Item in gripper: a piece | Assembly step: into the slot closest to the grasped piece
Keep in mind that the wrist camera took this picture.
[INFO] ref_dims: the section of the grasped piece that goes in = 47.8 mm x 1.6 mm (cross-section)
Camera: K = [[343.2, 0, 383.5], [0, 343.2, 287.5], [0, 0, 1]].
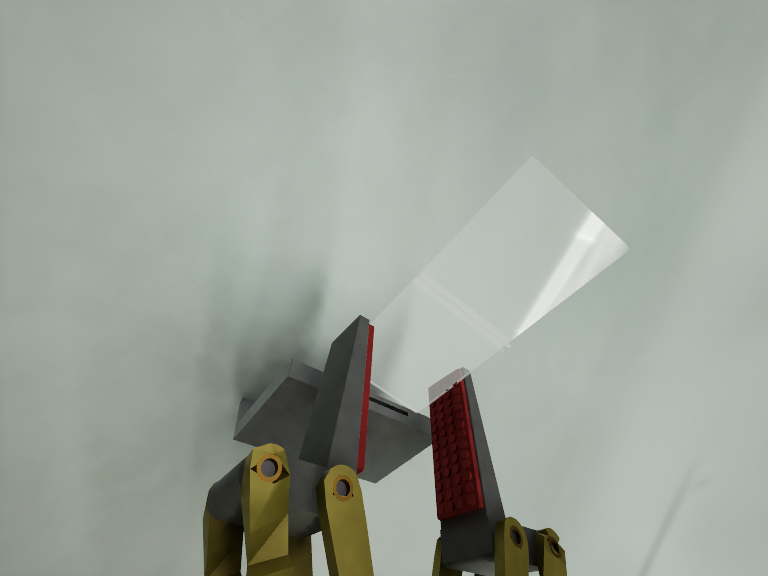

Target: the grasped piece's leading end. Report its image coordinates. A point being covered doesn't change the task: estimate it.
(378,387)
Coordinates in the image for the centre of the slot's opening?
(368,397)
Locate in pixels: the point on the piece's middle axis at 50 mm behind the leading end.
(452,320)
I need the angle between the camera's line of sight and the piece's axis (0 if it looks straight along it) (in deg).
52°
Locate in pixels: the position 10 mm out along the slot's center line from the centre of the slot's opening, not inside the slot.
(380,386)
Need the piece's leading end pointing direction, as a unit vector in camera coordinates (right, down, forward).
[-0.61, 0.66, 0.44]
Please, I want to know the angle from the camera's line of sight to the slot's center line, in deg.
49°
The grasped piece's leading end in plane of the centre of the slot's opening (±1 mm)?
No
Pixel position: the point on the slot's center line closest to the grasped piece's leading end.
(377,389)
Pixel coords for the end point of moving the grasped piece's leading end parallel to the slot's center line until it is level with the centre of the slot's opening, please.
(369,395)
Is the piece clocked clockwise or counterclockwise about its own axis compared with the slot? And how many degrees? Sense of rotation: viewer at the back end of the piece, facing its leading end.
Clockwise, 12°
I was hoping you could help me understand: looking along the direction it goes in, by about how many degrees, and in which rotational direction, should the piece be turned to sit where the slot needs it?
12° counterclockwise
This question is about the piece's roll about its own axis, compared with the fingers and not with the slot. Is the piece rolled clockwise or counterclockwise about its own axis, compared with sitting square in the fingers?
Clockwise
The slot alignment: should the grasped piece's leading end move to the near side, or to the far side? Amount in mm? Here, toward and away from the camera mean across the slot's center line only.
Near side, 1.5 mm
